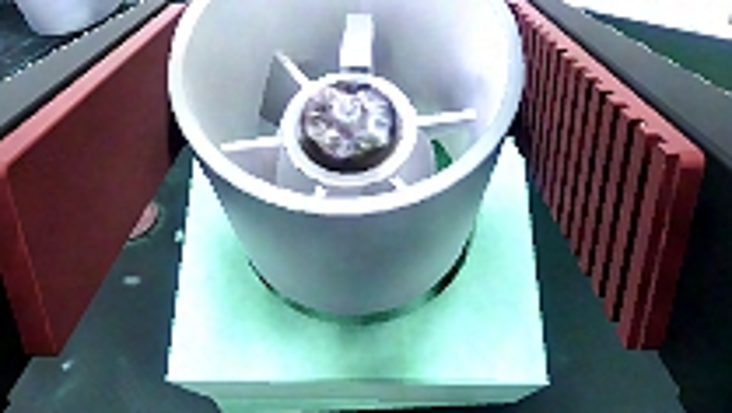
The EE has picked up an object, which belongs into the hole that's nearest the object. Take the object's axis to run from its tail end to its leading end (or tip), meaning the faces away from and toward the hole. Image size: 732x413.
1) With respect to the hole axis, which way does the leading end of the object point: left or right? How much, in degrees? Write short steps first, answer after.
Leading end at (353, 197)
50 mm back along its center line: (346, 69)
If it were straight, that would be at (338, 83)
The difference has a component of 9.4 px right
At about 6.04 px/mm, that's 9.4 / 6.04 = 1.6 mm
Its tail end leans asin(1.6 / 50) = 2° that way, so its leading end points left
Answer: 2° left
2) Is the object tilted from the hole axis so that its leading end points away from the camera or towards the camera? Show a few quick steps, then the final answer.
Leading end at (353, 197)
50 mm back along its center line: (346, 69)
If it were straight, that would be at (338, 83)
The difference has a component of 12.8 px away from the camera
At about 5.11 px/mm, that's 12.8 / 5.11 = 2.5 mm
Its tail end leans asin(2.5 / 50) = 3° that way, so its leading end points towards the camera
Answer: towards
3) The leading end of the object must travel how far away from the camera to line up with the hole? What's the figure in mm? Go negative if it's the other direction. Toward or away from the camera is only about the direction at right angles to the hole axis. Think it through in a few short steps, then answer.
Leading end at (353, 197), hole at (356, 204)
Gap along the axis ≈ 3.5 mm
Pushed straight in, it lands at (353, 203)
Its miss has a component of 1.7 px away from the camera
Scale that way ≈ 3.88 px/mm
Offset = 1.7 / 3.88 = 0.4 mm
Answer: -0.4
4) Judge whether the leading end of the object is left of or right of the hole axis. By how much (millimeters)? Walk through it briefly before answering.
Leading end at (353, 197), hole at (356, 204)
Gap along the axis ≈ 3.5 mm
Pushed straight in, it lands at (353, 203)
Its miss has a component of 2.6 px left
Scale that way ≈ 4.18 px/mm
Offset = 2.6 / 4.18 = 0.6 mm
Answer: 0.6 mm left
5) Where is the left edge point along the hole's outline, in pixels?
(237, 219)
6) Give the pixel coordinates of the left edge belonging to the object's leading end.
(234, 210)
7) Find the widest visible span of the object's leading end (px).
238
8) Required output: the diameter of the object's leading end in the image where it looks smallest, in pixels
215
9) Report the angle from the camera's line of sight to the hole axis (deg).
22
